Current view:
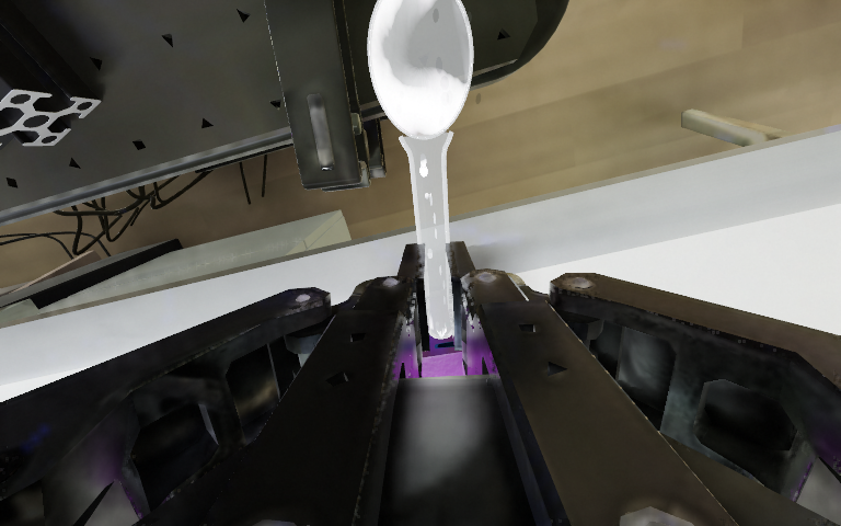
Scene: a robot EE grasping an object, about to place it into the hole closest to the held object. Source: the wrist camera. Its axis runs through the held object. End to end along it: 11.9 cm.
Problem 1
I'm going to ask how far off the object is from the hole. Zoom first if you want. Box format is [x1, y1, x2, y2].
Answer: [370, 250, 500, 380]
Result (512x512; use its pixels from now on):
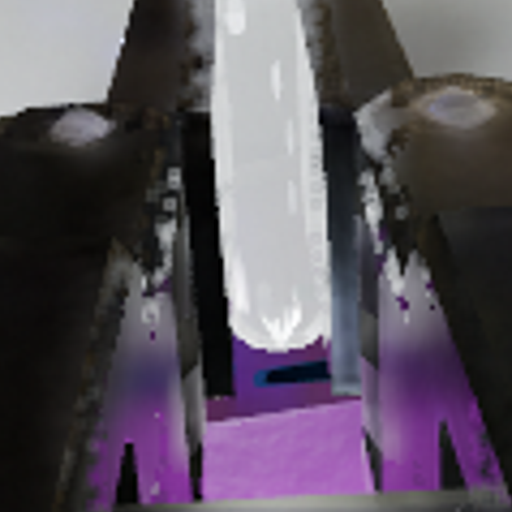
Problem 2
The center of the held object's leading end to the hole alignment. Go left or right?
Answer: right
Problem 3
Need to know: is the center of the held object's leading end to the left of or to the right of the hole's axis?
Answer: left
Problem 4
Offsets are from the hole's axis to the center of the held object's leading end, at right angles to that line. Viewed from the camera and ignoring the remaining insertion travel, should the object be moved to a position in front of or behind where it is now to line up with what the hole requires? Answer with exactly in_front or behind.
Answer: behind
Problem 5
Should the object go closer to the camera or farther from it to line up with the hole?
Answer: Farther
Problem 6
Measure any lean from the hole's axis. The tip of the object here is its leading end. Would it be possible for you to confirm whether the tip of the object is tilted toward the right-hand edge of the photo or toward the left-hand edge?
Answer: It is tilted toward the left-hand edge.
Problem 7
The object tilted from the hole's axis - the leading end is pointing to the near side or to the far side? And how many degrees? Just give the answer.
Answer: far side, 15 degrees
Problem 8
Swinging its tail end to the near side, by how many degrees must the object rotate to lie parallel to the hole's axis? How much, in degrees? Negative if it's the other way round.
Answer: -15
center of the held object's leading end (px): x=281, y=345
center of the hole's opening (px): x=318, y=371
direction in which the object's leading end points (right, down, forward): [0.09, 0.82, 0.56]
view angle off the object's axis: 43 degrees
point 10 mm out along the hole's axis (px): x=303, y=294
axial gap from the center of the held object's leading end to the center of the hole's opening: 5 mm
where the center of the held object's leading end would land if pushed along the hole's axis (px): x=290, y=385
